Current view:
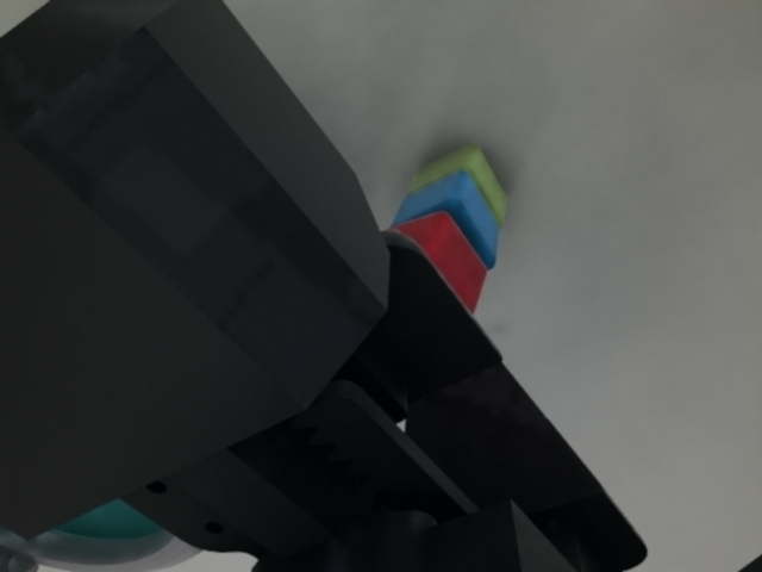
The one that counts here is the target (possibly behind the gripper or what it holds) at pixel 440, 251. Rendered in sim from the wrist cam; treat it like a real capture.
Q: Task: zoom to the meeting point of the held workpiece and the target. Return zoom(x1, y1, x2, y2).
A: zoom(290, 80, 550, 340)
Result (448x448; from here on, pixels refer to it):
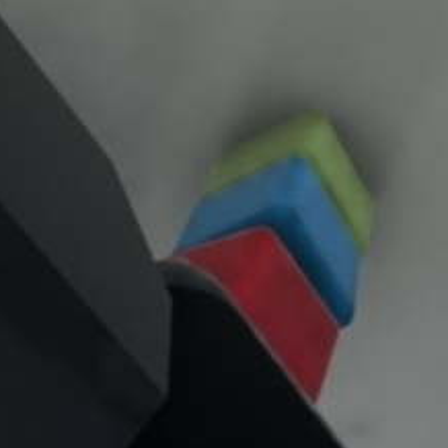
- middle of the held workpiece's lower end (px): (244, 292)
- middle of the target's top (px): (258, 296)
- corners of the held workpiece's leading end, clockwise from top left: (145, 259), (270, 217), (346, 327), (222, 357)
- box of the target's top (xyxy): [163, 209, 353, 374]
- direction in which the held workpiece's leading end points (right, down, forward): [0.34, -0.71, 0.62]
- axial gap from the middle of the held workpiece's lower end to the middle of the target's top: 9.4 mm
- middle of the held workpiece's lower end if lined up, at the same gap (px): (250, 323)
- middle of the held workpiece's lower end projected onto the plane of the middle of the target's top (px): (252, 266)
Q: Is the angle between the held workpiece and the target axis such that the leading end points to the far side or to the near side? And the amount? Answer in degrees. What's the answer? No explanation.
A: near side, 16°
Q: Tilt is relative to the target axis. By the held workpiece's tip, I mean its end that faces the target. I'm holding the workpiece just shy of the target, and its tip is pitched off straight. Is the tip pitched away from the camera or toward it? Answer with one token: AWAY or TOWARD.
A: TOWARD
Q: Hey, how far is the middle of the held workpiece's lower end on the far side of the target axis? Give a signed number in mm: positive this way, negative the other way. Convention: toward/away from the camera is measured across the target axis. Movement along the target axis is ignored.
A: -5.4
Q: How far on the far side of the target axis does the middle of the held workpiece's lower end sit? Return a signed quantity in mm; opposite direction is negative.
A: -5.4
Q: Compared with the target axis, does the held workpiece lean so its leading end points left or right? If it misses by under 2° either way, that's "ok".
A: right
